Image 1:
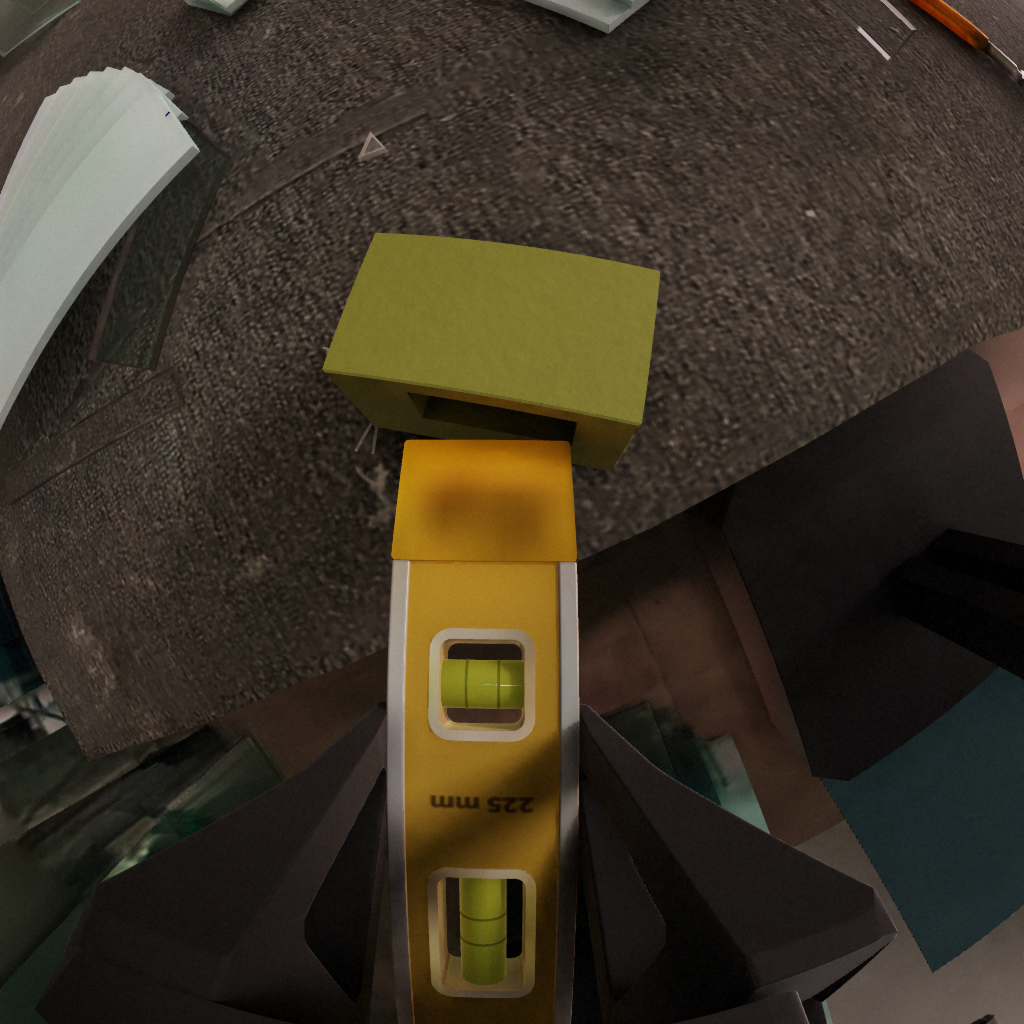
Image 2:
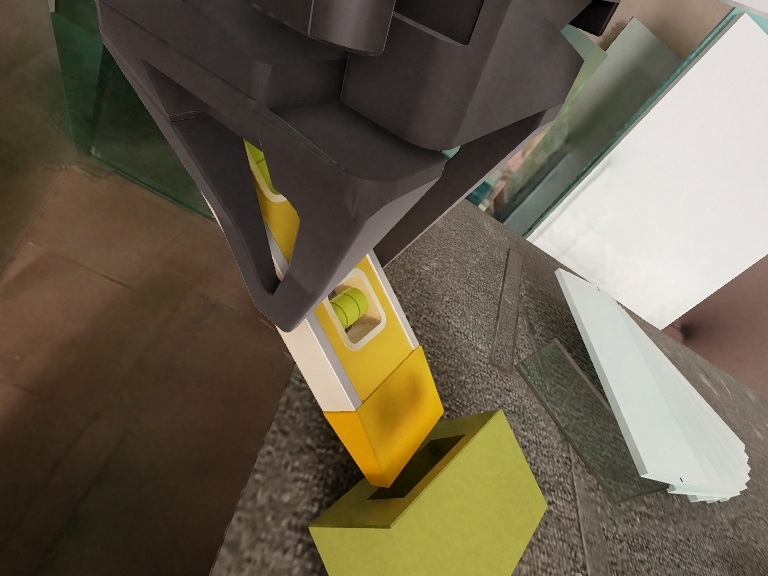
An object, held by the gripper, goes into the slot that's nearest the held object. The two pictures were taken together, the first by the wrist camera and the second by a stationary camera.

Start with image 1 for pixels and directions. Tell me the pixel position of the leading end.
[487, 446]
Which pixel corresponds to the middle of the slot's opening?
[493, 419]
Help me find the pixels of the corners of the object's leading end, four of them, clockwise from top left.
[404, 439], [569, 440], [565, 454], [410, 453]
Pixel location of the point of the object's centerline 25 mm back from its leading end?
[485, 547]
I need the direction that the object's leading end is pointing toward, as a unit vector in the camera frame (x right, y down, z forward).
[0.00, -0.95, 0.31]
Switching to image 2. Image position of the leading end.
[410, 446]
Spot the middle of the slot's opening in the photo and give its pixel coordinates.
[419, 464]
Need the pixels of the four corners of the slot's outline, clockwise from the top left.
[366, 499], [431, 440], [466, 434], [403, 497]
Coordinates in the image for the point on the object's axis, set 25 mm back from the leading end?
[380, 388]
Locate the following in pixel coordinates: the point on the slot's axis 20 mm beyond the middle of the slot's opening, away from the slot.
[395, 413]
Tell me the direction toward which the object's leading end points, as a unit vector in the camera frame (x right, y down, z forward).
[0.43, 0.88, 0.18]
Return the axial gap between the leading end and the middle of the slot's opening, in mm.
7.1
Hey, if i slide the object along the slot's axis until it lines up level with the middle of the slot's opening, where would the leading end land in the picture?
[419, 465]
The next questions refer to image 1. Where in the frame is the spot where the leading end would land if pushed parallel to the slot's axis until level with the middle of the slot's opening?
[493, 419]
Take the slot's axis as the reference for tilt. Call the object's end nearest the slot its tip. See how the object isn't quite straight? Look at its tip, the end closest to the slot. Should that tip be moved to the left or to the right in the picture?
Right
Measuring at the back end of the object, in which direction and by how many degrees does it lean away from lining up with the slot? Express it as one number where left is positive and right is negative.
-11°
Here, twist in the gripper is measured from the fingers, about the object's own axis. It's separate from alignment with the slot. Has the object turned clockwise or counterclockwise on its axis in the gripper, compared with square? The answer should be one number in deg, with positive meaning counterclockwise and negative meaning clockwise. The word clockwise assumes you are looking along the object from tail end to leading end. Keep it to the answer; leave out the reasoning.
2
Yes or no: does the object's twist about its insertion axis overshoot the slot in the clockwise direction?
Yes
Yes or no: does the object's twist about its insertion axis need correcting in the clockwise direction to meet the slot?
No
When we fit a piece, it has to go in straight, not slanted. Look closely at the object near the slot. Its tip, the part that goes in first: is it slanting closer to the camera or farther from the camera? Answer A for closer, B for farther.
B
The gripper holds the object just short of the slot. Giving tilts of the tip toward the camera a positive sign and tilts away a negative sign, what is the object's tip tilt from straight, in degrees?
-11°
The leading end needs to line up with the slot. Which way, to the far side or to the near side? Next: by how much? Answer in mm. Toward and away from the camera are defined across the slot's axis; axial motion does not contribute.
0.1 mm to the far side
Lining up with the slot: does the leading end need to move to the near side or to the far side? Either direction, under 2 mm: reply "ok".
ok
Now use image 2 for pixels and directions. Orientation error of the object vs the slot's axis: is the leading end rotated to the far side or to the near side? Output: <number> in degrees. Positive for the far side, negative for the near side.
15
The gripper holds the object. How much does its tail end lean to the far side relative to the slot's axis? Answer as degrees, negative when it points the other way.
-15
